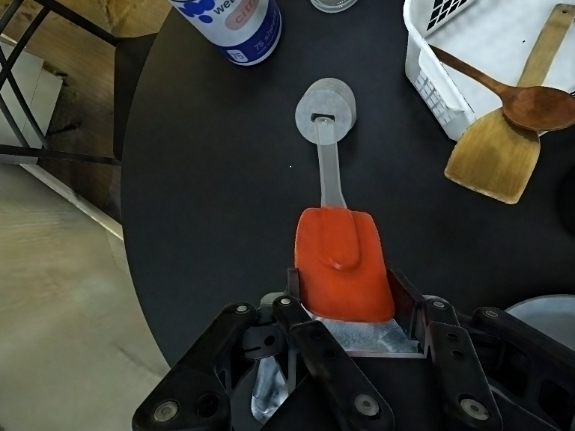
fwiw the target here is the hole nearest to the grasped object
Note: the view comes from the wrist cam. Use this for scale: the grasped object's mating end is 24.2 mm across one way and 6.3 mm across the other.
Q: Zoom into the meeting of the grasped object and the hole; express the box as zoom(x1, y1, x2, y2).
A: zoom(280, 70, 380, 170)
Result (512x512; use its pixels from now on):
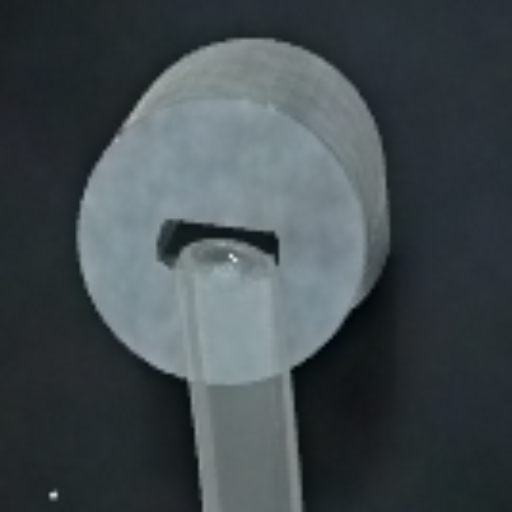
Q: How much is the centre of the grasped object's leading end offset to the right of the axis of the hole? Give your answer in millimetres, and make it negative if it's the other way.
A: 0.8
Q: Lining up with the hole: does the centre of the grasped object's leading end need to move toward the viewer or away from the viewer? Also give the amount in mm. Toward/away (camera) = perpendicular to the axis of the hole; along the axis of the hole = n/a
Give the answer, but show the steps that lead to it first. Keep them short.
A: Leading end at [222, 247], hole at [217, 250]
Gap along the axis ≈ 3.1 mm
Pushed straight in, it lands at [224, 242]
Its miss has a component of 10.5 px toward the viewer
Scale that way ≈ 4.15 px/mm
Offset = 10.5 / 4.15 = 2.5 mm
So: 2.5 mm away
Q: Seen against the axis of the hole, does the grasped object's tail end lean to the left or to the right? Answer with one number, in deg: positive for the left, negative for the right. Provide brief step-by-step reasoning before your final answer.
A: Leading end at [222, 247]
50 mm back along its center line: [235, 349]
If it were straight, that would be at [179, 341]
The difference has a component of 54.4 px to the right
At about 4.79 px/mm, that's 54.4 / 4.79 = 11.4 mm
Its tail end leans asin(11.4 / 50) = 13° that way, so its leading end points to the left
So: -13
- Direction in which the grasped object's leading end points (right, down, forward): [0.04, -0.69, 0.73]
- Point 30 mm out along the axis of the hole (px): [192, 303]
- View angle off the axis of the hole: 24 degrees
